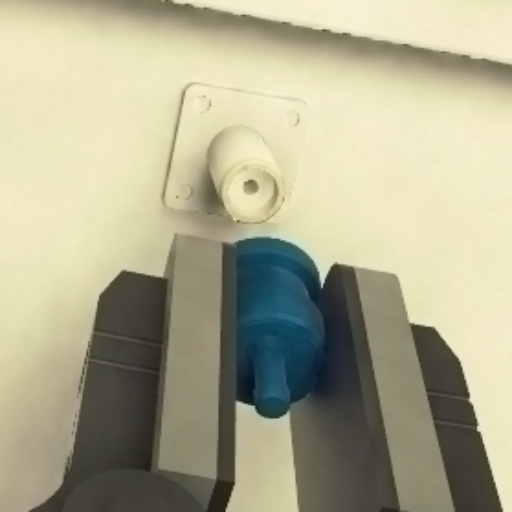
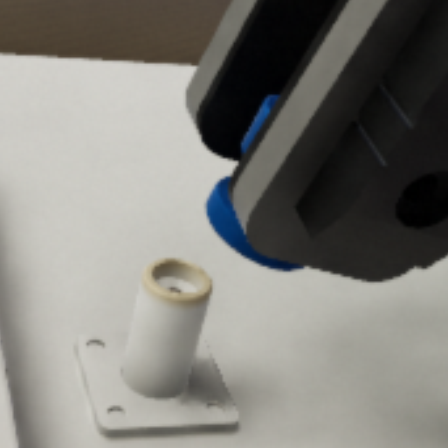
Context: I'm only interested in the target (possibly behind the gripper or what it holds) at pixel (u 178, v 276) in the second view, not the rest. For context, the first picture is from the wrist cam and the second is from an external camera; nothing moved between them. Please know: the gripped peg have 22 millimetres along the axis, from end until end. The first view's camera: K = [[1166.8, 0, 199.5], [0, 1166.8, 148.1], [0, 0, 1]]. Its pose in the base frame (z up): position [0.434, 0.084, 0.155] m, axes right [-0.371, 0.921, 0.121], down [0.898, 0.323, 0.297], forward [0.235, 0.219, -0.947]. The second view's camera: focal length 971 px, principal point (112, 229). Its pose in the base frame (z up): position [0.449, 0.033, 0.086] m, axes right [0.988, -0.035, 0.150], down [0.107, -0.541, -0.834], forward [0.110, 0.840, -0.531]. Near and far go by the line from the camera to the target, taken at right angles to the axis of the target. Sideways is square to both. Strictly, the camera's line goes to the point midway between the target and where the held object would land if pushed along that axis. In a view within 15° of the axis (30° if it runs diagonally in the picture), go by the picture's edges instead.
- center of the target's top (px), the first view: (253, 193)
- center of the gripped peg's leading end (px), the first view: (261, 281)
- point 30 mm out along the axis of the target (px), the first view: (304, 296)
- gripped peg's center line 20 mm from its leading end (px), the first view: (269, 395)
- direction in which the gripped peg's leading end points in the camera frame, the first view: [0.00, -0.50, 0.86]
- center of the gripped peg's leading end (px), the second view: (255, 234)
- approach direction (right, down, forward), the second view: [-0.15, 0.83, 0.53]
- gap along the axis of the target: 4.4 mm
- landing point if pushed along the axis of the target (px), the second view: (247, 265)
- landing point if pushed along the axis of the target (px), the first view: (255, 266)

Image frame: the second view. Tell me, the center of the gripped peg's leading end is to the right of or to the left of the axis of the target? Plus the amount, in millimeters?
right, 7.5 mm

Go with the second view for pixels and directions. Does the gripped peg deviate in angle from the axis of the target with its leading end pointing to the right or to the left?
left

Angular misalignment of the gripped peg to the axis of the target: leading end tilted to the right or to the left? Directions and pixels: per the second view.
left

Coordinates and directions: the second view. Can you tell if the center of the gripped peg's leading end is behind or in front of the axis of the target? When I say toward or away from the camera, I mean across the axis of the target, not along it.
behind

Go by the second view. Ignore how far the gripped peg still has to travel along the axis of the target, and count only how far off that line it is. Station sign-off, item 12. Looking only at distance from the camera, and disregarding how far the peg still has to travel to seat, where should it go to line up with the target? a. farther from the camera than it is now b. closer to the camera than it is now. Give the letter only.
b
